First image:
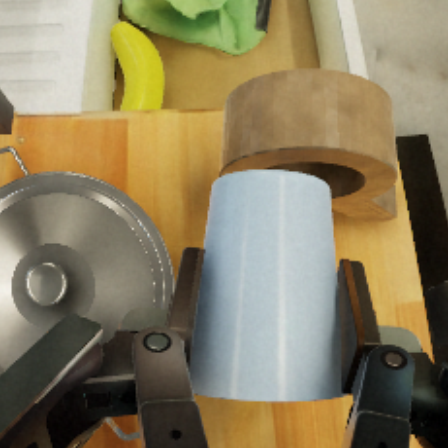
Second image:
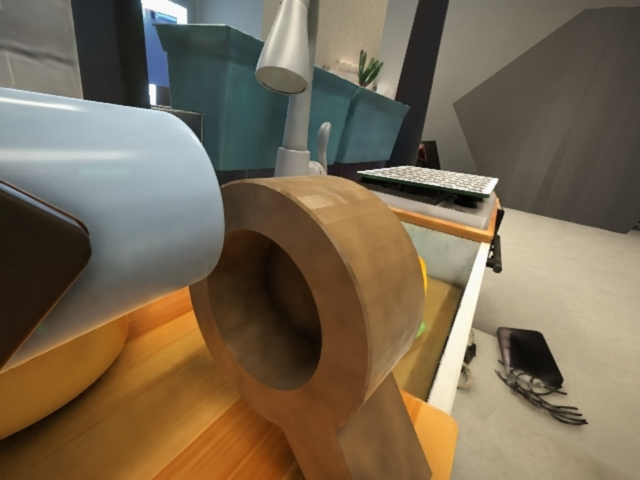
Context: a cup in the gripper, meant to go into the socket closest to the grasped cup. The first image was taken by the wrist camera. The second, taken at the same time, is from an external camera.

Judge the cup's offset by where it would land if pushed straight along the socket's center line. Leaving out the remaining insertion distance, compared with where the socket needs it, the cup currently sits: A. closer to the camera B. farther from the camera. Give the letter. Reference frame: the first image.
A
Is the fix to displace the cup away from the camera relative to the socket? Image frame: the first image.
Yes
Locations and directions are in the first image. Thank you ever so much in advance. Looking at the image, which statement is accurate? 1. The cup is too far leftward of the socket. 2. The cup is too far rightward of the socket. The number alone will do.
1
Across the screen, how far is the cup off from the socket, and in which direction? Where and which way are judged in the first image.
13 mm to the left
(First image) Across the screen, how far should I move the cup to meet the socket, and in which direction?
13 mm to the right
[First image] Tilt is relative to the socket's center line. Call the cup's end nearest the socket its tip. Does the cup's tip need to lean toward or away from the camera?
It needs to lean away from the camera.
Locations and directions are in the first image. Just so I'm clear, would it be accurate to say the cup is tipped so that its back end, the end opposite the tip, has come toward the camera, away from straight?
No
